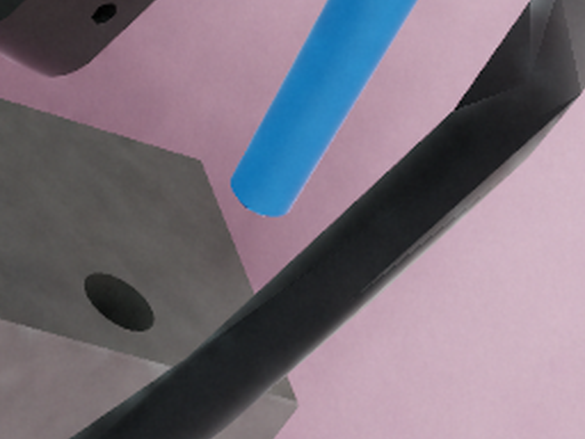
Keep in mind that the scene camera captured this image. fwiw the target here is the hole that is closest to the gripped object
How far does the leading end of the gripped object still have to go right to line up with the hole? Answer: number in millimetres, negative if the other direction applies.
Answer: -5.7
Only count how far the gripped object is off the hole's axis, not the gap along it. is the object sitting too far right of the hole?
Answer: yes
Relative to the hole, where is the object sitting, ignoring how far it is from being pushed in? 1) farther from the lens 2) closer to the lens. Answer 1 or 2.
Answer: 2
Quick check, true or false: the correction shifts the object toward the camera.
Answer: False
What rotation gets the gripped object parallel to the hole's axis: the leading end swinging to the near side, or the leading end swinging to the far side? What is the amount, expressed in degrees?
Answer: near side, 6.7 degrees
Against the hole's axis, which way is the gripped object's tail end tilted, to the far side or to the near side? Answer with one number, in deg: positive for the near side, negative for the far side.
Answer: 6.7
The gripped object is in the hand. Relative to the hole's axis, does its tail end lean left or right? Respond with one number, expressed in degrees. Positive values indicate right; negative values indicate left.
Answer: -5.7
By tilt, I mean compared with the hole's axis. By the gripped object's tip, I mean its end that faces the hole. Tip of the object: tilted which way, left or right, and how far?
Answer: 5.7° to the right
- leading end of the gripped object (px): (257, 197)
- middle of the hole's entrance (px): (119, 302)
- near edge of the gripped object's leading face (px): (246, 213)
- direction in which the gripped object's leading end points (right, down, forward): [-0.42, 0.73, 0.54]
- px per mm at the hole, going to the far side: 4.2
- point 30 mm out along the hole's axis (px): (254, 119)
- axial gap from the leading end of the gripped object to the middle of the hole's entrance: 23.2 mm
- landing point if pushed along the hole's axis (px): (152, 338)
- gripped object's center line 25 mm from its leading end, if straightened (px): (375, 40)
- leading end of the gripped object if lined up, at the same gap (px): (223, 161)
